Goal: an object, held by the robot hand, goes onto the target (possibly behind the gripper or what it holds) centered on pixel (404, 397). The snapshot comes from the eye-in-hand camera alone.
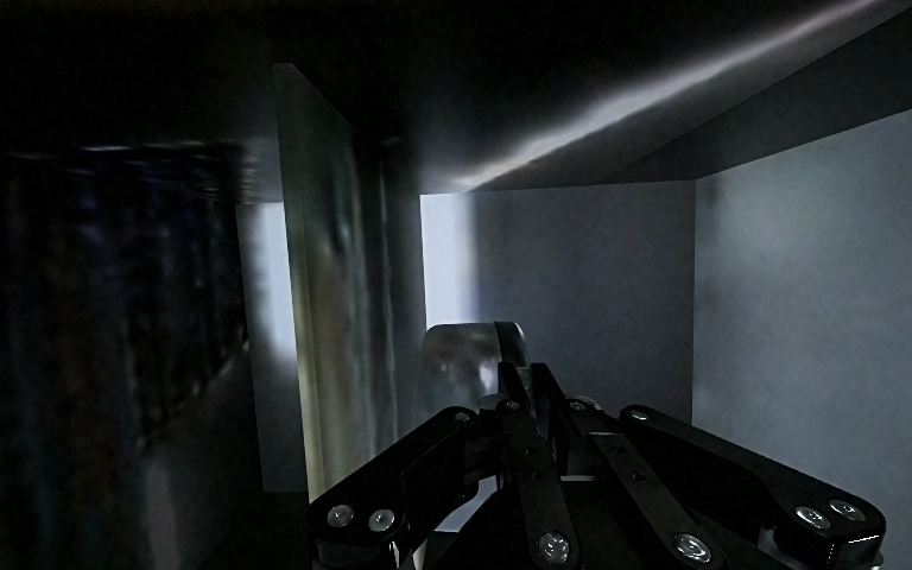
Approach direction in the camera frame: [-1.00, 0.04, 0.06]
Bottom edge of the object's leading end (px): [419, 515]
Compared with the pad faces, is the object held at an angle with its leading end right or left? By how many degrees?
Unclear from this view: somewhere between 109° left and 73° left. A closer look or another angle would help.
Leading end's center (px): [422, 418]
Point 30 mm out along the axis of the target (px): [450, 396]
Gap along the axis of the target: 11.7 mm
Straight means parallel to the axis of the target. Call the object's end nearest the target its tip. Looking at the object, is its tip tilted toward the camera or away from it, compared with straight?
toward
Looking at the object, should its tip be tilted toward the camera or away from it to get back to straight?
away
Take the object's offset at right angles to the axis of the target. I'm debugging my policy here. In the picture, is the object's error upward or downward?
Downward
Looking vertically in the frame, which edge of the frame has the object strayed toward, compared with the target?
The bottom edge
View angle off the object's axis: 86°
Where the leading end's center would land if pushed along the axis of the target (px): [403, 418]
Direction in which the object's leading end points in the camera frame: [-1.00, -0.01, -0.02]
